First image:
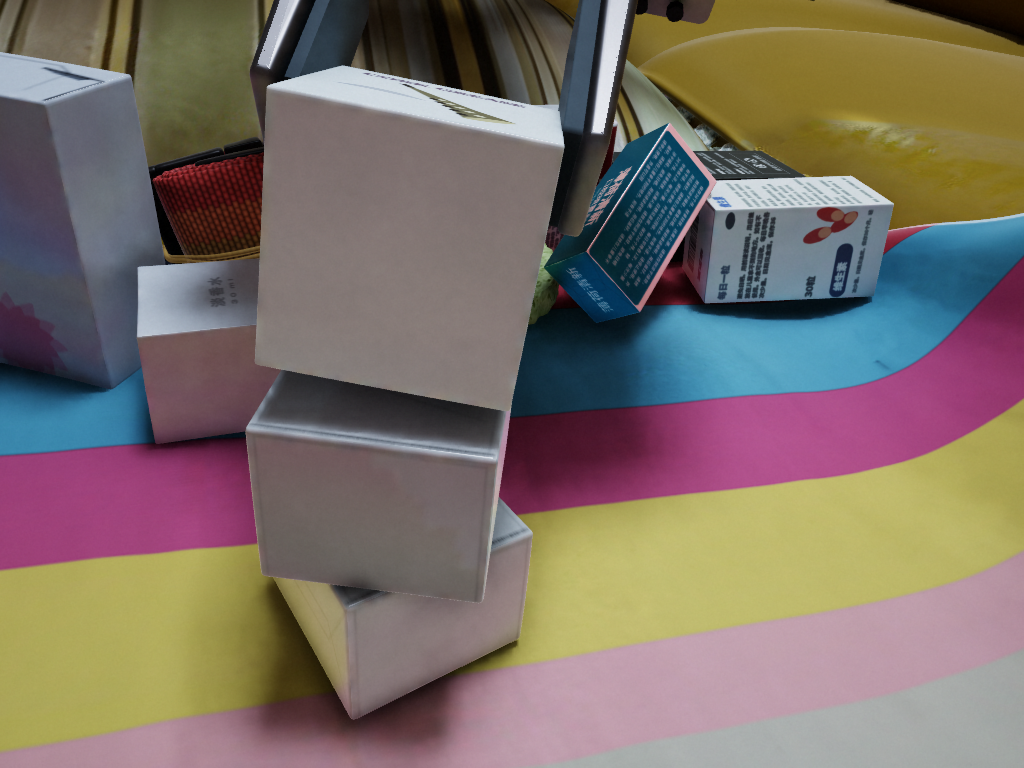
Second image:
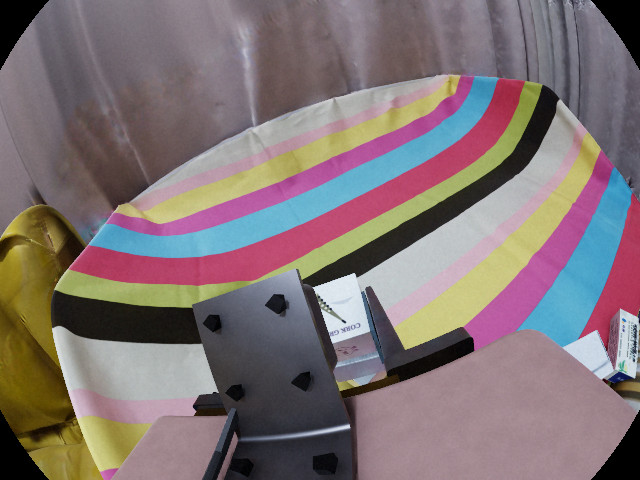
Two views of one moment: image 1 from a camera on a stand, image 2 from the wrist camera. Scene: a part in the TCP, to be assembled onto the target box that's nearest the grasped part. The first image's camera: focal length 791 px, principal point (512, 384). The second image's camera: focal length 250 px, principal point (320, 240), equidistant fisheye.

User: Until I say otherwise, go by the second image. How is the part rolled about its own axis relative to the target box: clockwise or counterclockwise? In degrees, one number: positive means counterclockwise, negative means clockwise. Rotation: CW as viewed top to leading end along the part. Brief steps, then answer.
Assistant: Across its leading end, its midline runs from (321, 340) to (374, 323)
Matched to the target box, that would run from (321, 340) to (374, 324)
So it's rolled about 1° counterclockwise
So: 1
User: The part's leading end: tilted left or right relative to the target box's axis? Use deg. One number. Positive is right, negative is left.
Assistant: 6
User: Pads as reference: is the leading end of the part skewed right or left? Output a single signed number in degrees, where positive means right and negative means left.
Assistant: 0
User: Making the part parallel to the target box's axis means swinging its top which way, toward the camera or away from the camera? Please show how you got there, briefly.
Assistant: Leading end at (347, 332)
30 mm back along its center line: (335, 316)
If it were straight, that would be at (338, 309)
The difference has a component of 4.8 px toward the camera
At about 1.33 px/mm, that's 4.8 / 1.33 = 3.6 mm
Its top leans asin(3.6 / 30) = 7° that way, so its leading end points away from the camera
So: Away
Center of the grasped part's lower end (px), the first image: (404, 339)
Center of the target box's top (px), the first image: (400, 366)
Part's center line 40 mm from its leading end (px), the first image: (436, 98)
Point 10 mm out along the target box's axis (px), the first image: (401, 316)
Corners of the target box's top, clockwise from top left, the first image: (323, 294), (522, 317), (502, 460), (240, 429)
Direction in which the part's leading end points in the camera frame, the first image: [-0.18, 0.88, 0.44]
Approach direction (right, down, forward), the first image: [-0.09, 0.83, 0.55]
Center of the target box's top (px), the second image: (349, 335)
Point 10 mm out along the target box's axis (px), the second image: (346, 328)
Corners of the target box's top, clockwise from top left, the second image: (319, 317), (368, 303), (384, 355), (326, 369)
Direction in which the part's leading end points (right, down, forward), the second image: [0.33, 0.63, 0.70]
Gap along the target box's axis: 5.2 mm
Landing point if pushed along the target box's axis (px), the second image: (348, 336)
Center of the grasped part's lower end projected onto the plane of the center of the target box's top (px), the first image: (403, 364)
